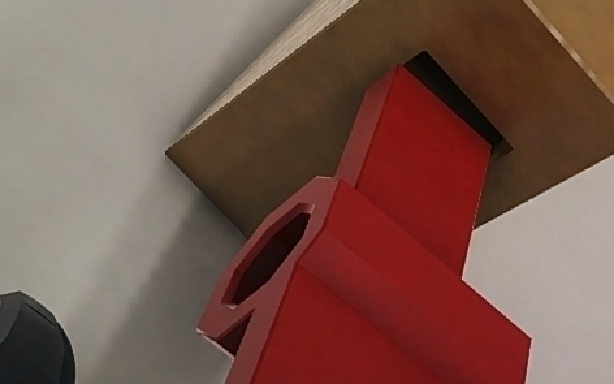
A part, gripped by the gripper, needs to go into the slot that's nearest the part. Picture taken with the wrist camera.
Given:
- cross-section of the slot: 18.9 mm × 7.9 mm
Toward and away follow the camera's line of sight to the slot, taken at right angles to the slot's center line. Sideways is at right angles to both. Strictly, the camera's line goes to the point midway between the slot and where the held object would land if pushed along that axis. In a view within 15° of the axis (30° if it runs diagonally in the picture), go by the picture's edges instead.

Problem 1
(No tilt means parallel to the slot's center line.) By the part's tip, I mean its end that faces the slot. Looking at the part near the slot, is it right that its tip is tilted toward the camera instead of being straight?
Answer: No

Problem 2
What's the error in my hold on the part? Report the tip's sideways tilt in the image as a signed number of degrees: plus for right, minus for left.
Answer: -12.1°

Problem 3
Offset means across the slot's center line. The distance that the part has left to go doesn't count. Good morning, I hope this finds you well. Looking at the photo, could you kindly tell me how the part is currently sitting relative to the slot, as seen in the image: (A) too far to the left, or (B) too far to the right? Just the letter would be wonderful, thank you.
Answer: A
